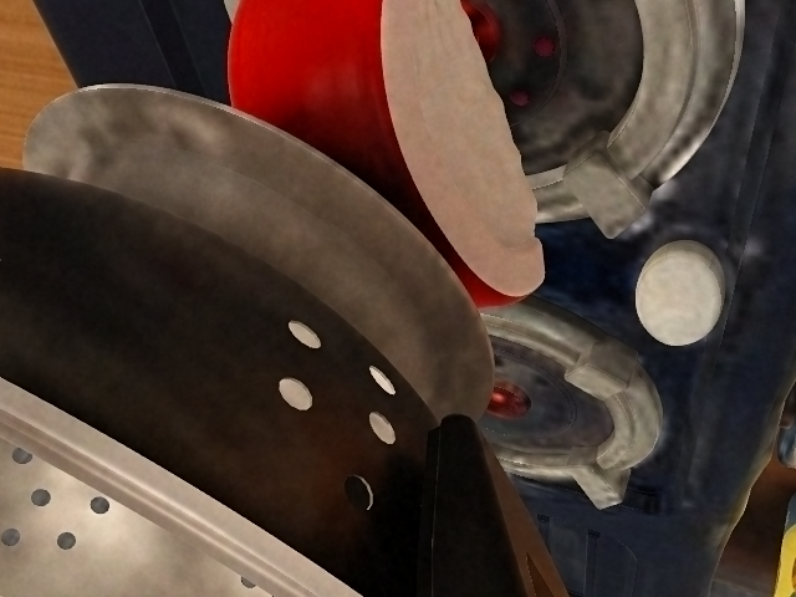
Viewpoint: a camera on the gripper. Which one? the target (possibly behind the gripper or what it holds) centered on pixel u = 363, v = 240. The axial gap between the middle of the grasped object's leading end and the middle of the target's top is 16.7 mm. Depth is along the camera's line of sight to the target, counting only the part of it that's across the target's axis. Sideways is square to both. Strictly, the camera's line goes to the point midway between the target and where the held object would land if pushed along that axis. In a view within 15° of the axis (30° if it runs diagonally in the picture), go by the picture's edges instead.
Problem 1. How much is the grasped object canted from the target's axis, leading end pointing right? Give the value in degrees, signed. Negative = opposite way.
1

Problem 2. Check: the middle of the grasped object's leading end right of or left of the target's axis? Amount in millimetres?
8 mm left

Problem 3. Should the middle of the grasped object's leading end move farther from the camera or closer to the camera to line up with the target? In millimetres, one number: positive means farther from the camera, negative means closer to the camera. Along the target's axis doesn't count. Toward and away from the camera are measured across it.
3

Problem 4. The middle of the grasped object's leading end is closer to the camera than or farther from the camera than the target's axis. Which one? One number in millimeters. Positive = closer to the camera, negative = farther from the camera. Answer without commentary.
3

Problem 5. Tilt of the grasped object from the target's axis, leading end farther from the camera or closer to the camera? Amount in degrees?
1° closer
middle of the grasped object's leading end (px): (254, 293)
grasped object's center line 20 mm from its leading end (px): (163, 434)
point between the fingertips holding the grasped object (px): (440, 491)
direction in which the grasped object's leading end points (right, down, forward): [0.39, -0.75, 0.53]
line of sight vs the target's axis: 55°
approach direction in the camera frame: [0.37, -0.75, 0.55]
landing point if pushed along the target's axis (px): (314, 195)
